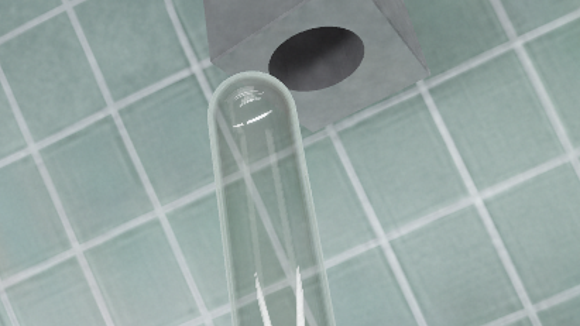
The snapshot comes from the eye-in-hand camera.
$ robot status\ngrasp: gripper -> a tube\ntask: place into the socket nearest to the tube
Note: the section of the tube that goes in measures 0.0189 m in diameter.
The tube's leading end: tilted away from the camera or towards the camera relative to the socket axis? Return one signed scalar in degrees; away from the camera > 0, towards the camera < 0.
-9
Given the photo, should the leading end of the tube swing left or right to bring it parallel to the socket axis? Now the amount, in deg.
Left, 1 deg
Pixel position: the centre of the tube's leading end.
(246, 77)
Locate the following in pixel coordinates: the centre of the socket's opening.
(316, 61)
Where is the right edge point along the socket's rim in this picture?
(364, 51)
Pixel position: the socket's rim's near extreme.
(313, 28)
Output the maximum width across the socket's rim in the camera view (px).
98 px
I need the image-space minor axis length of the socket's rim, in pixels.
61 px
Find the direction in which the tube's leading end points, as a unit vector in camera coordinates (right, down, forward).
[-0.14, -0.94, 0.31]
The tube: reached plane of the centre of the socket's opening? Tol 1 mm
Yes
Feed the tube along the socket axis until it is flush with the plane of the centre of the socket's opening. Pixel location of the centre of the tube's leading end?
(245, 75)
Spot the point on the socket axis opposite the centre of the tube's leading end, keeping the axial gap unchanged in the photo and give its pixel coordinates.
(316, 63)
